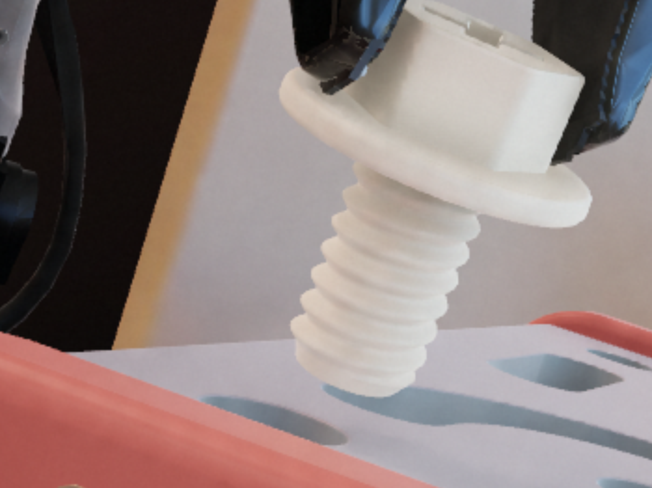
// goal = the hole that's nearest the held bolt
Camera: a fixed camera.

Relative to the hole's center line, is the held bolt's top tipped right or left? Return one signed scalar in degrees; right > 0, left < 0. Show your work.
Bottom at (349, 370)
30 mm back along its center line: (455, 110)
If it were straight, that would be at (434, 97)
The difference has a component of 22.4 px right
At about 9.87 px/mm, that's 22.4 / 9.87 = 2.3 mm
Its top leans asin(2.3 / 30) = 4° that way, so its bottom points left
Final answer: 4

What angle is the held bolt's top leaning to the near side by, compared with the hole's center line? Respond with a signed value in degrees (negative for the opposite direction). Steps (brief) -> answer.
If it were straight, the held bolt would be seen about 81° from end-on
It's seen about 70° from end-on
Its top leans 81 - 70 = 11° to the near side, so its bottom points to the far side
Final answer: 11

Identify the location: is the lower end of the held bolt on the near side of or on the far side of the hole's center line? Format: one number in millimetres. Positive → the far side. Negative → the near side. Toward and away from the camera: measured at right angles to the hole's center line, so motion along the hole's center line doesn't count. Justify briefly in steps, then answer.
Bottom at (349, 370), hole at (274, 419)
Gap along the axis ≈ 6.5 mm
Pushed straight in, it lands at (331, 428)
Its miss has a component of 7.4 px to the far side
Scale that way ≈ 1.93 px/mm
Offset = 7.4 / 1.93 = 3.8 mm
Final answer: 3.8

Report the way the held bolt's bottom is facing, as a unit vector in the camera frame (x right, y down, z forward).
[-0.40, 0.89, 0.24]

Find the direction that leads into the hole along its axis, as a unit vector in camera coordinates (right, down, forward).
[-0.31, 0.95, 0.06]

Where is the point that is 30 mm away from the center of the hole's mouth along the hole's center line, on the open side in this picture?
(361, 140)
